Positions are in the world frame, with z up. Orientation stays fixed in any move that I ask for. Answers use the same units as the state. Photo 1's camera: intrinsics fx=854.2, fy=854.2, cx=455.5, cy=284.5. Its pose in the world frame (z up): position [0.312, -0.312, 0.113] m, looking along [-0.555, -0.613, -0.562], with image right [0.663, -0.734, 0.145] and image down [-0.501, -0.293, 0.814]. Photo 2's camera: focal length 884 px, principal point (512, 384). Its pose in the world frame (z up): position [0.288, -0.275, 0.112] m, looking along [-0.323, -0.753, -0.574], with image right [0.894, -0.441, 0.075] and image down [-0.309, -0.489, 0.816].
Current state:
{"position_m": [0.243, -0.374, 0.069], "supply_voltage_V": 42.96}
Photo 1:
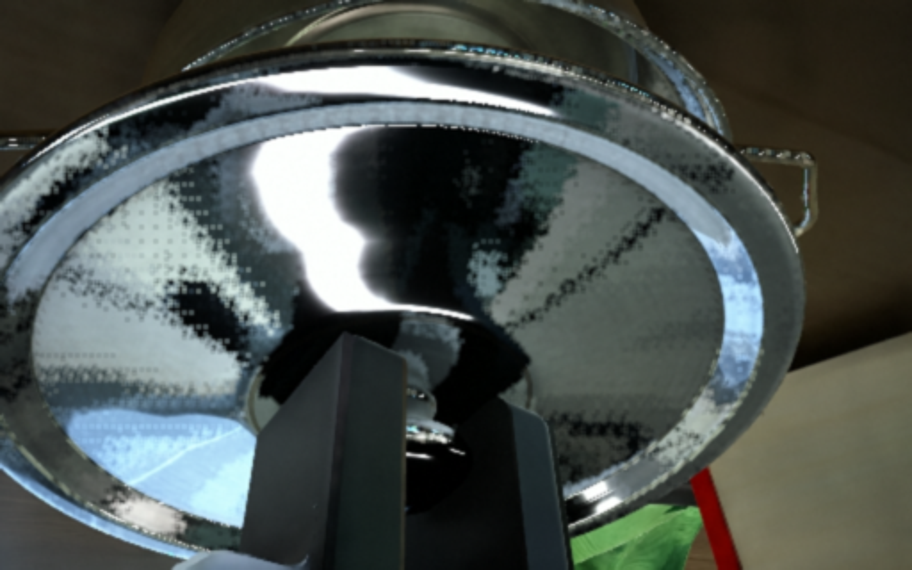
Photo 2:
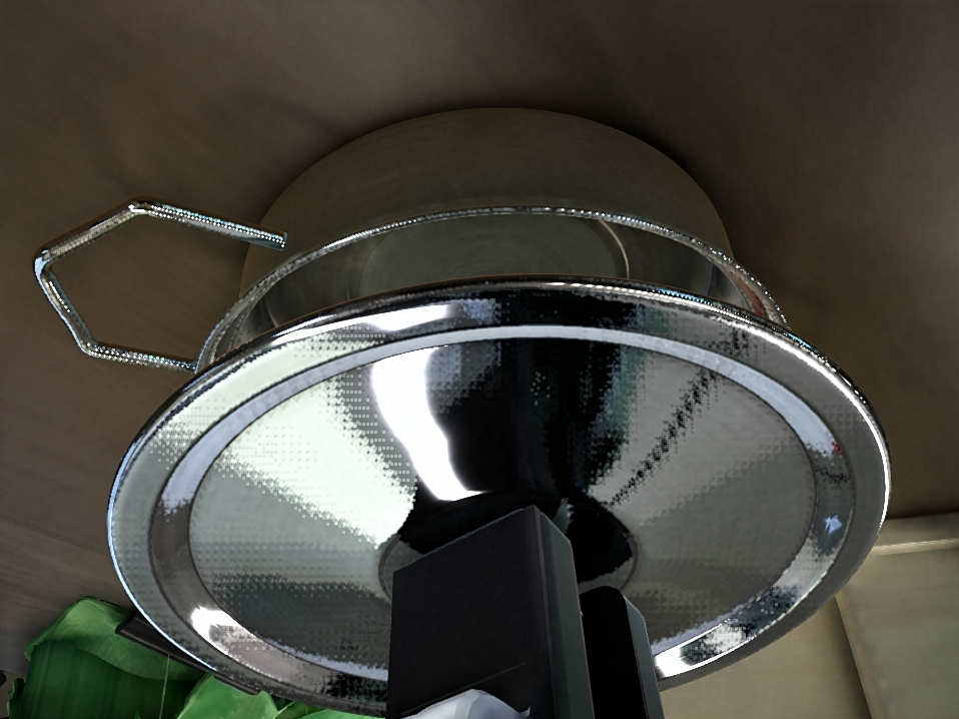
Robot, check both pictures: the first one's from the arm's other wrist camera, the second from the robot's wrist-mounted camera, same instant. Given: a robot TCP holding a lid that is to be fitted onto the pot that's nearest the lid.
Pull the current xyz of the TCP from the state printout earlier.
[0.243, -0.374, 0.069]
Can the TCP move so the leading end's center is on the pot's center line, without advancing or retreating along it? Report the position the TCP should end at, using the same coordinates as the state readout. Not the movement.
[0.236, -0.391, 0.069]
